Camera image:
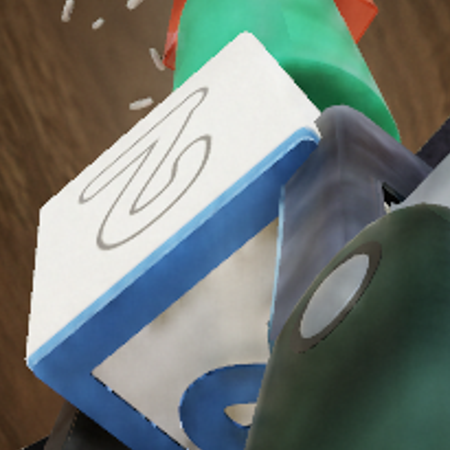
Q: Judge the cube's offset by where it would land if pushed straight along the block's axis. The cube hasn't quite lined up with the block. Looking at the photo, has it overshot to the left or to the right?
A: It has overshot to the left.
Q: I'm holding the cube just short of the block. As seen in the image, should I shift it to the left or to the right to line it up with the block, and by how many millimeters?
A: To the right, 7 mm
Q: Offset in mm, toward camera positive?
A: -1 mm
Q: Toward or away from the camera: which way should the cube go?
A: Toward the camera
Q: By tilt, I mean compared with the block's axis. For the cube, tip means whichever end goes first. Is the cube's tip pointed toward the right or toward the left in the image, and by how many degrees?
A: Toward the left, 7°
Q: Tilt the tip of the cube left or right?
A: Right
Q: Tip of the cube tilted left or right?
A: Left
